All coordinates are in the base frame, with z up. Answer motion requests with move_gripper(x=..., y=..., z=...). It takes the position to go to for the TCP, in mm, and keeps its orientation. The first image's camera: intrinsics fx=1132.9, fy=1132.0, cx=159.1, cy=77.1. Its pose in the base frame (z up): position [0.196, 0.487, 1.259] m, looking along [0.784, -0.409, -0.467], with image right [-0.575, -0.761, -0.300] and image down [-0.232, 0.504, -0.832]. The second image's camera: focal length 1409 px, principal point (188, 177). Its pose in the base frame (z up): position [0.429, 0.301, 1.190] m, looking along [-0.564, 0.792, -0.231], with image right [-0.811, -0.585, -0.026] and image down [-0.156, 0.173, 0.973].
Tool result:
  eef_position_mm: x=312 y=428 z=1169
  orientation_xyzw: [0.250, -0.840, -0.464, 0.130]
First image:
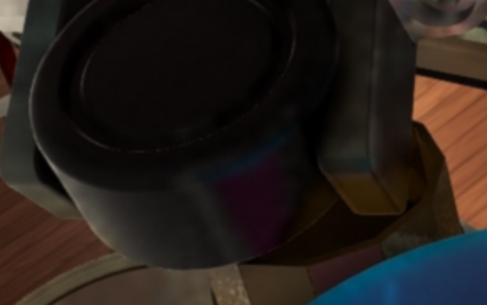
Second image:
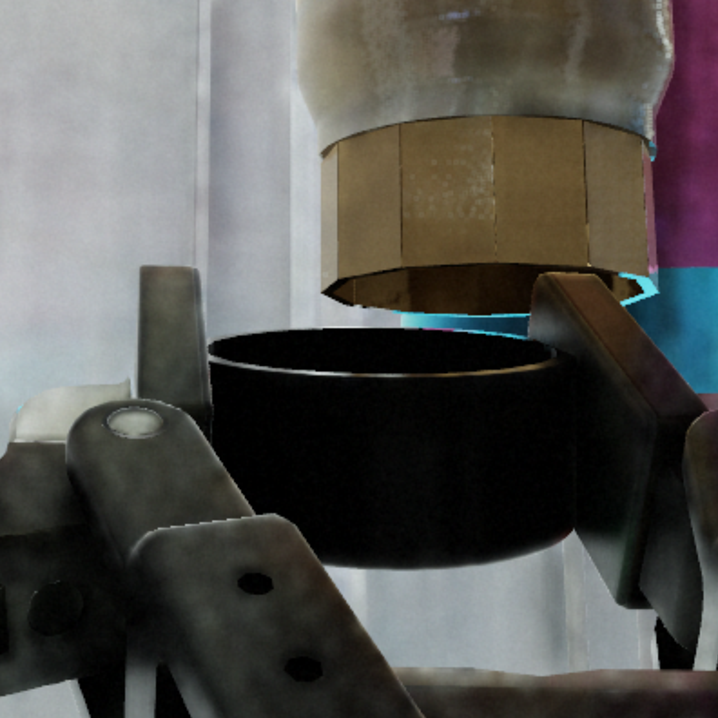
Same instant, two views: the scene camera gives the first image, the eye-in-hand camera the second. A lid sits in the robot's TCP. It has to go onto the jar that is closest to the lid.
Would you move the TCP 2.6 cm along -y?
move_gripper(x=312, y=402, z=1169)
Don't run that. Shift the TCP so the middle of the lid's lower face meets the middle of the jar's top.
move_gripper(x=301, y=421, z=1162)
